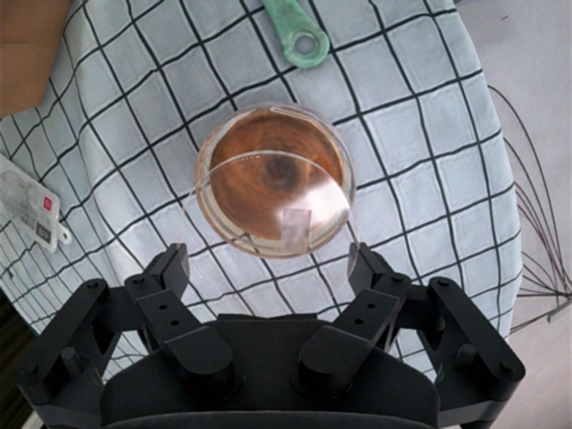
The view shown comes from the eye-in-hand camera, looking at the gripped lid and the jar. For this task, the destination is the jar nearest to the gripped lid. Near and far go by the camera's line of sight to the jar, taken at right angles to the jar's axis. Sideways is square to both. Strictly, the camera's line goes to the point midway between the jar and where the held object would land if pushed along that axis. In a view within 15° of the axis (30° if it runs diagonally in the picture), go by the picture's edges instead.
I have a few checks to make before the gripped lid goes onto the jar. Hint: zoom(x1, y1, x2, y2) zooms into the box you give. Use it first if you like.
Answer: zoom(120, 79, 470, 429)
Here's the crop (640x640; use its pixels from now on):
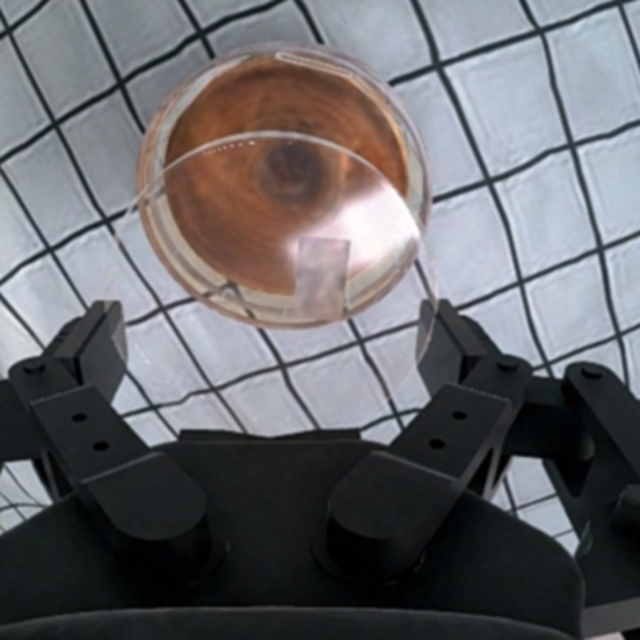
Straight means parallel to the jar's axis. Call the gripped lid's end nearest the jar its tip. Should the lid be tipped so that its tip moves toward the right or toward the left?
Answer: Its tip should move toward the right.
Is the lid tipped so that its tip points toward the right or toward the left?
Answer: Its tip points toward the left.
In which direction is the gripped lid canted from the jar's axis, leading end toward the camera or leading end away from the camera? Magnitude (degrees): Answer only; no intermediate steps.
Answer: Away, 7°
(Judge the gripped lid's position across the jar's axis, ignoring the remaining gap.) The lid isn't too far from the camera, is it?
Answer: Yes, it is.
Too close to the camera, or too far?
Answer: Too far.
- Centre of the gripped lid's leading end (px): (271, 292)
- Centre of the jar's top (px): (278, 200)
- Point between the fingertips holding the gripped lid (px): (271, 325)
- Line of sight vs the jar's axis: 20°
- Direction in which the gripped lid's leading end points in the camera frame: [-0.05, -0.33, 0.94]
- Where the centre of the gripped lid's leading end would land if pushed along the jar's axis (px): (277, 272)
